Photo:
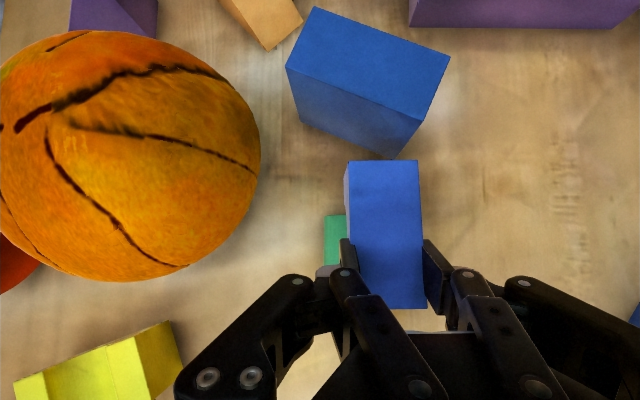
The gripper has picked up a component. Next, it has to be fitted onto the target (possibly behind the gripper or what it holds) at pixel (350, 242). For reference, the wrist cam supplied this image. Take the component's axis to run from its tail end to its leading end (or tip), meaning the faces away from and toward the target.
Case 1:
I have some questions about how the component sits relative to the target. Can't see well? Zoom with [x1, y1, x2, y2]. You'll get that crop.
[290, 140, 460, 310]
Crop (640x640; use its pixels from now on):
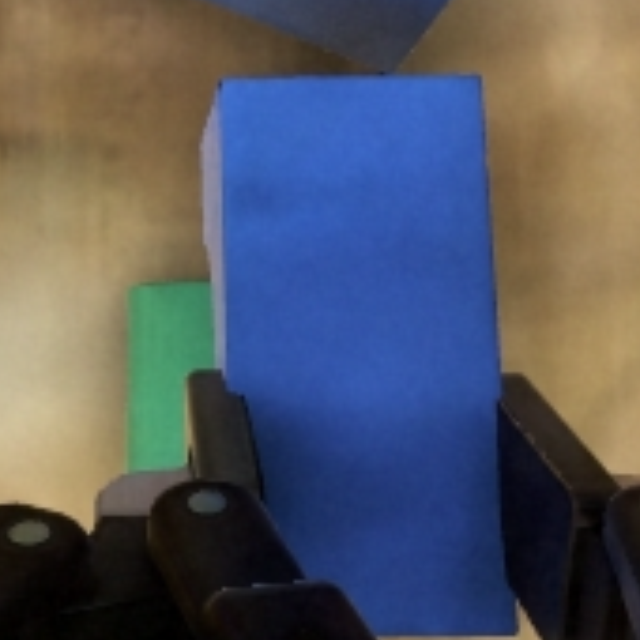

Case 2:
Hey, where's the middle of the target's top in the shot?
[229, 384]

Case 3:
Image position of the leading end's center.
[316, 358]

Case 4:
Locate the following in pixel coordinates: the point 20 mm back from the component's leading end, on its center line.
[339, 352]

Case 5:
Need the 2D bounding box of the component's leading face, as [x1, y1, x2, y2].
[200, 136, 439, 593]

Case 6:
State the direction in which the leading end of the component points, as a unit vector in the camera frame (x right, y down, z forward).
[0.00, 0.15, 0.99]

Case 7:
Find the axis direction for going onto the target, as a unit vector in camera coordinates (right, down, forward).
[0.05, 0.13, 0.99]

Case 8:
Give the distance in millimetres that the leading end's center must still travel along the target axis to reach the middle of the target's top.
Can't tell exactly when looking along the axis: about 0 to 13 mm. A side view would help.

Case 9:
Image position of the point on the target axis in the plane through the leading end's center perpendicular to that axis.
[230, 384]

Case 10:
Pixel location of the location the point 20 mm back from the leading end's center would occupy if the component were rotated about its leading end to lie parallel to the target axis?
[332, 356]

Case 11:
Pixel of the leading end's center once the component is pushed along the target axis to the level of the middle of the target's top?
[313, 358]

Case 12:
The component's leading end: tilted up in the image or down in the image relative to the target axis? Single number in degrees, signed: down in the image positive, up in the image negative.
+2

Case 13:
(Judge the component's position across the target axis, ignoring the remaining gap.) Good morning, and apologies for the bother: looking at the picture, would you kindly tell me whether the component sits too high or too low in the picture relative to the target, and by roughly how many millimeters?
Too high, by 4.4 mm

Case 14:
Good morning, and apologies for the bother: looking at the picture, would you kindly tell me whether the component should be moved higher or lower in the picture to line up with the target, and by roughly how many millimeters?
Lower, by 4.4 mm

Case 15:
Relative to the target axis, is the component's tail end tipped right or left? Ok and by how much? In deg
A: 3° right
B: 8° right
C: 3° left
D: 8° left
A

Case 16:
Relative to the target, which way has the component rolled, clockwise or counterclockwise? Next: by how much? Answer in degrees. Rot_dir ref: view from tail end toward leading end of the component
1° counterclockwise

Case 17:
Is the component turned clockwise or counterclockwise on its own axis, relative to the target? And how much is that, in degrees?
1° counterclockwise
